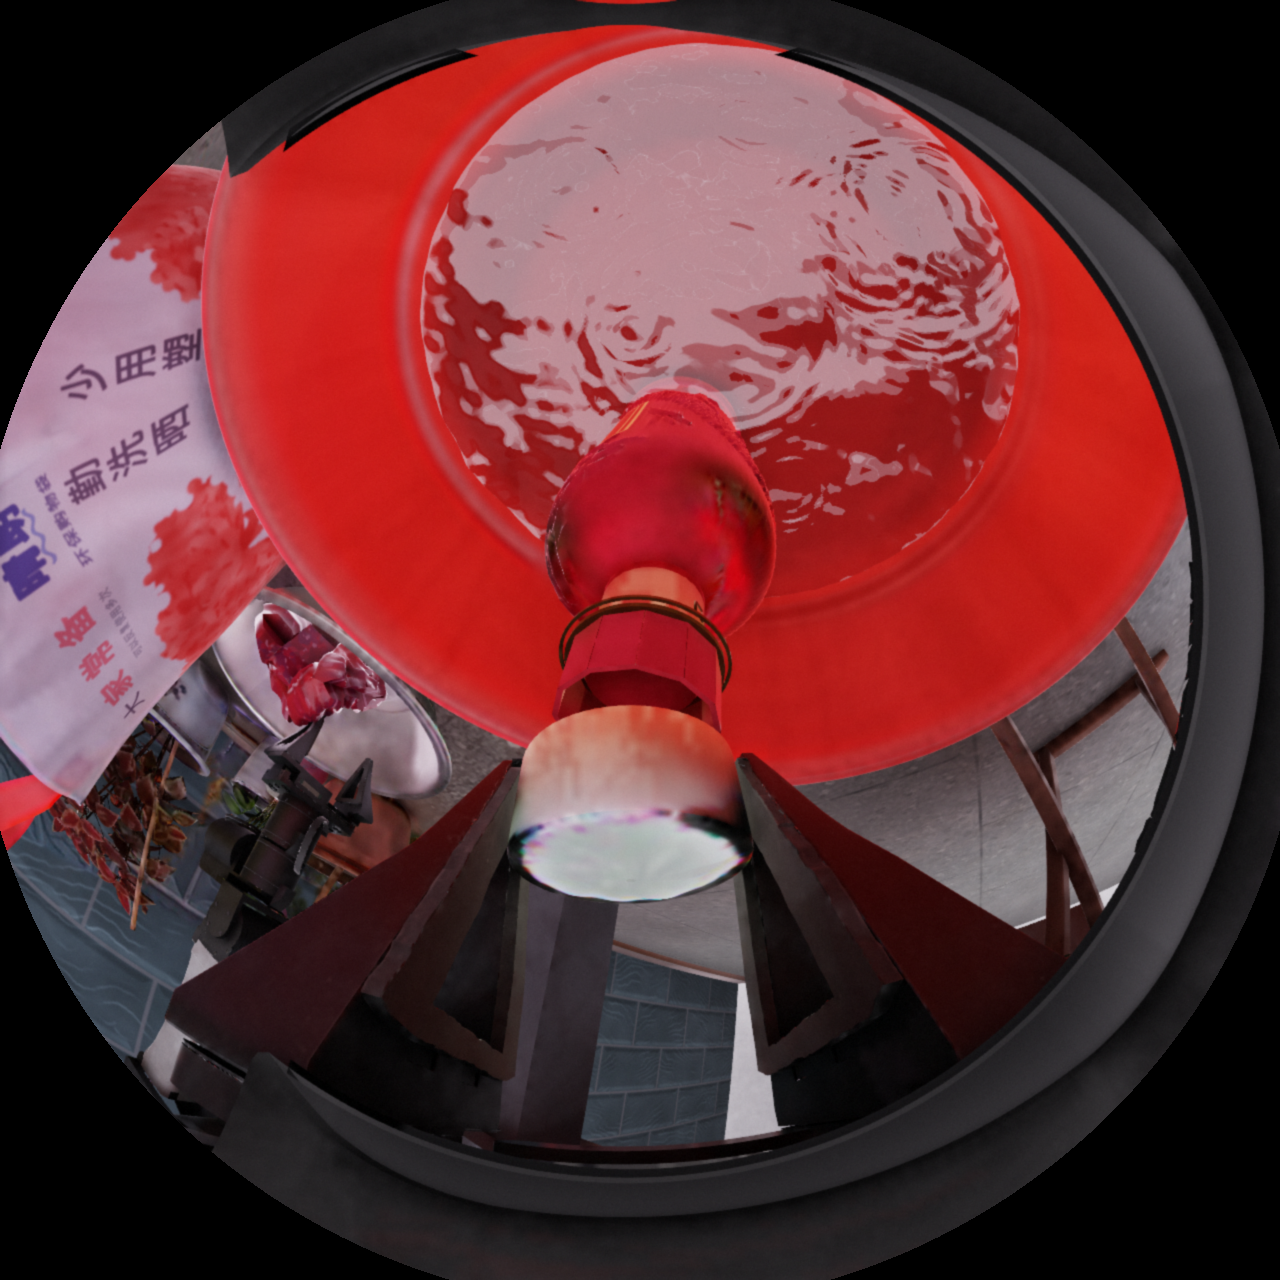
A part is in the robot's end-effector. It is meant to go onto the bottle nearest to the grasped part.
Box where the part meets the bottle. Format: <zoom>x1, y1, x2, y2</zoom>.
<zoom>490, 580, 840, 930</zoom>
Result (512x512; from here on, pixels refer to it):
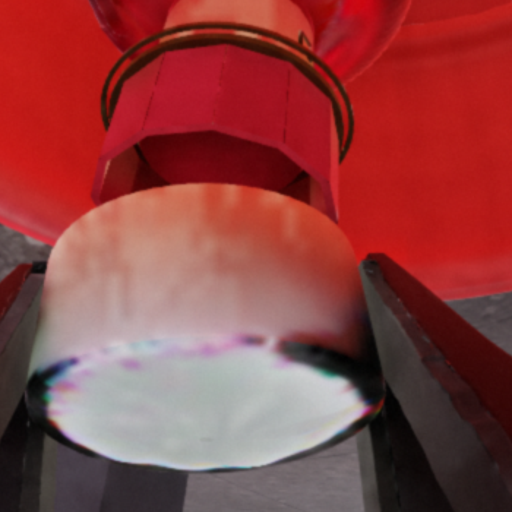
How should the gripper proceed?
Swing the part's rear end 8° left and 4° away from the camera, pivoting on its leading end. Then push it straight on.
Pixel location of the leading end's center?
(202, 283)
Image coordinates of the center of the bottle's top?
(212, 212)
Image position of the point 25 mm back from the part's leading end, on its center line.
(205, 441)
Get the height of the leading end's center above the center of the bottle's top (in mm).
14 mm
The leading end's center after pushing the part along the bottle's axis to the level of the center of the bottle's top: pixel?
(213, 211)
